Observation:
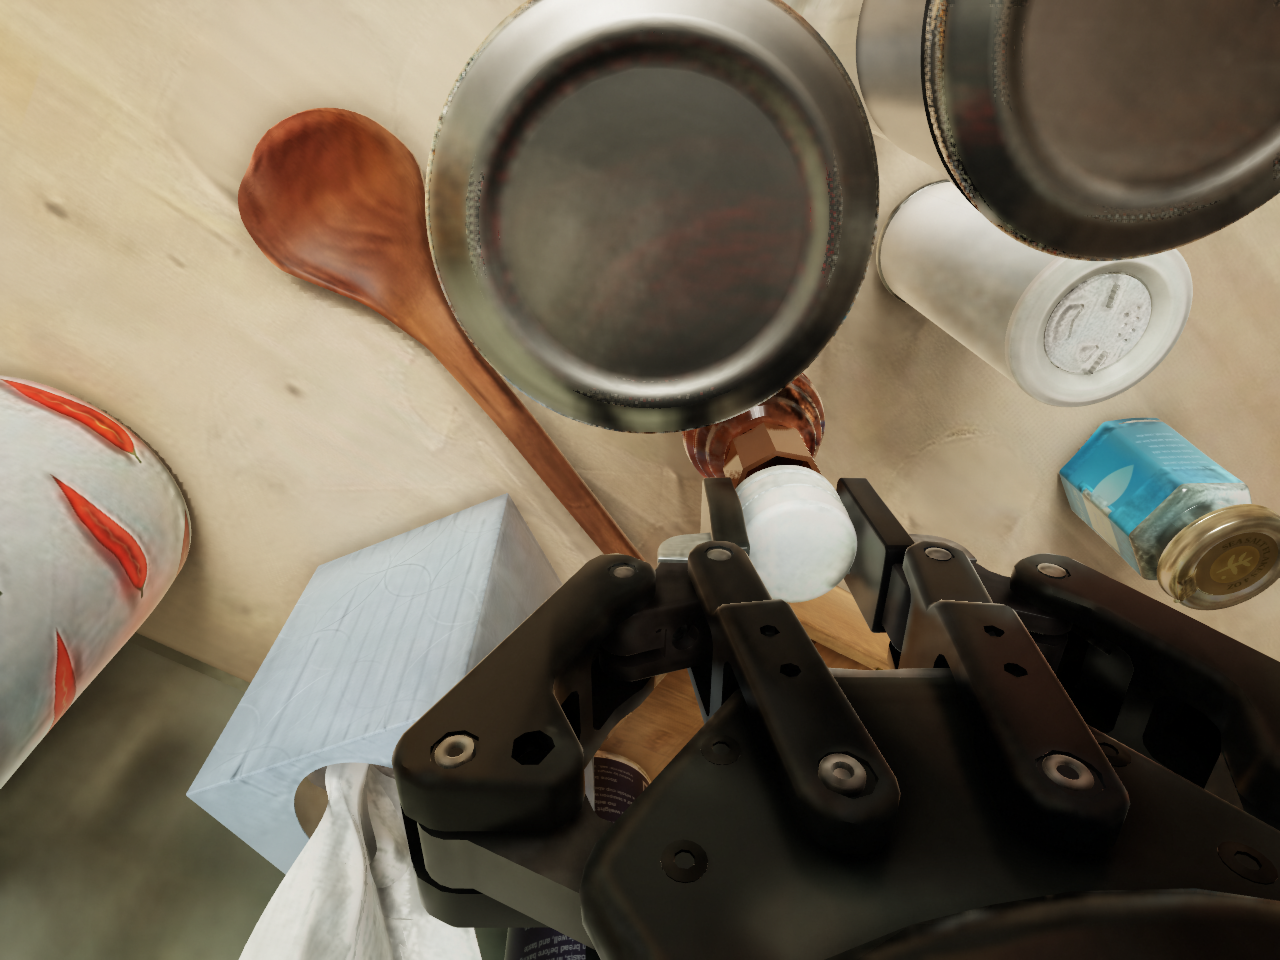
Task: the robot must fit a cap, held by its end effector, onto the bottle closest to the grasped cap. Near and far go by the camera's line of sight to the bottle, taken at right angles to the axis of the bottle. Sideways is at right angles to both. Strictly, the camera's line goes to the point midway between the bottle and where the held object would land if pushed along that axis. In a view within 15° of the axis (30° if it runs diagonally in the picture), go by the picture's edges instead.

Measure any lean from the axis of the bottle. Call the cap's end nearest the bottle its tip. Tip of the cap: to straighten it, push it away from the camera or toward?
Toward
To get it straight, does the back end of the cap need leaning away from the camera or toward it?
Away from the camera
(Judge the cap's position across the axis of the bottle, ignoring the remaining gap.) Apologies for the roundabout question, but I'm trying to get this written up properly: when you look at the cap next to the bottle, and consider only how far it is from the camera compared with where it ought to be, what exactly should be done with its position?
Move it closer to the camera
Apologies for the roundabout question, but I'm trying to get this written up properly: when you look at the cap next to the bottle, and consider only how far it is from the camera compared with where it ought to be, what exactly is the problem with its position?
It's too far from the camera
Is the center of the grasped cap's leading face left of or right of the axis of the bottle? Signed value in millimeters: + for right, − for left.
-1.7
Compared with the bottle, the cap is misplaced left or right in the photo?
Left
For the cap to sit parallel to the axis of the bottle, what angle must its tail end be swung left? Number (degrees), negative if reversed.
0
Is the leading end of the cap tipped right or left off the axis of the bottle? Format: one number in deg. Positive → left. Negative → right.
0
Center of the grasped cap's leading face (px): [781, 516]
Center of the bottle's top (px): [779, 491]
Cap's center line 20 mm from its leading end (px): [798, 557]
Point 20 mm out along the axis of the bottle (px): [797, 536]
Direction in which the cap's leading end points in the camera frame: [0.00, -0.43, 0.90]
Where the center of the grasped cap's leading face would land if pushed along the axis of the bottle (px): [778, 507]
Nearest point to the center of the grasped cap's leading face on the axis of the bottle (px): [782, 499]
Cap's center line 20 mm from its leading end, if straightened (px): [800, 564]
